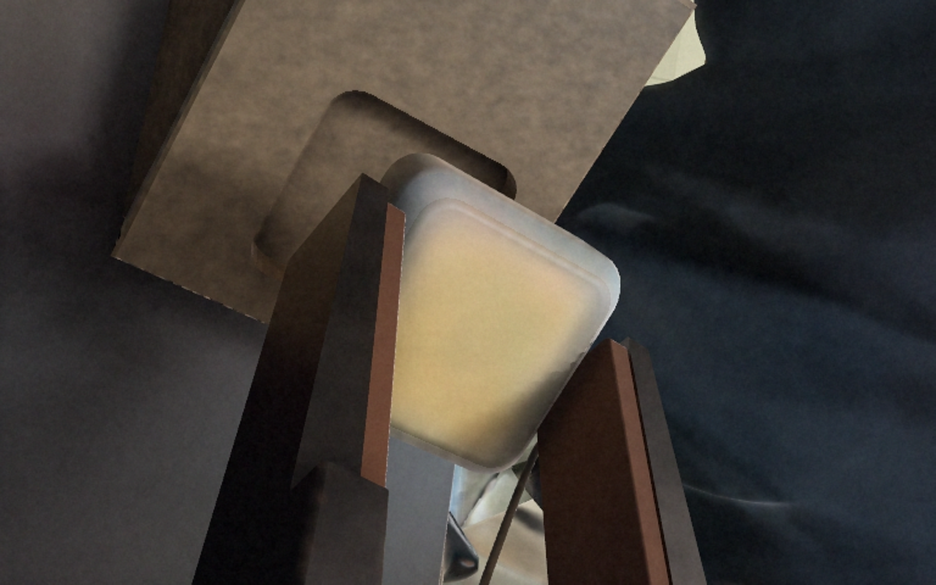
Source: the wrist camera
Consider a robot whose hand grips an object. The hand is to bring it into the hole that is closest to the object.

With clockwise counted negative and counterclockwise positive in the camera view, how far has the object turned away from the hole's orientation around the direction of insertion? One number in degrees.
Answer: -2°
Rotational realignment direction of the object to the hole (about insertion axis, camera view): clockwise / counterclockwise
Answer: counterclockwise
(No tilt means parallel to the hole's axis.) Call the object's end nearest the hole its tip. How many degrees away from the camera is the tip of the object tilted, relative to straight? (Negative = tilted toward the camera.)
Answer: 5°
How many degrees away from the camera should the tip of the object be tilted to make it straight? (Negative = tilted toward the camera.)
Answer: -5°
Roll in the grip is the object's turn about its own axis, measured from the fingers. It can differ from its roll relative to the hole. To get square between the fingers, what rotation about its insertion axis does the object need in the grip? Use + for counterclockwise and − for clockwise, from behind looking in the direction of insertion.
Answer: -3°
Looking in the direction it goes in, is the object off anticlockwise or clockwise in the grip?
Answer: anticlockwise
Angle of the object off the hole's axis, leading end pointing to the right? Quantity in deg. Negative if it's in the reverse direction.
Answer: -8
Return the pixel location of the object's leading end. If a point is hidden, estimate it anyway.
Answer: [445, 305]
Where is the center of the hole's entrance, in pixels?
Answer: [384, 221]
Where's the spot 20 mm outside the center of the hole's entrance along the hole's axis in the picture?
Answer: [396, 269]
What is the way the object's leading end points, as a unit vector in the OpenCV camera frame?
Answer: [-0.27, -0.31, 0.91]
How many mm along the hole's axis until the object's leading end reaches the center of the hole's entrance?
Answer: 35.9 mm
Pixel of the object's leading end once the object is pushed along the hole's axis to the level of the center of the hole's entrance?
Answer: [415, 211]
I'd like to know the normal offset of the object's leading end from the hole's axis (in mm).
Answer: 5.3 mm
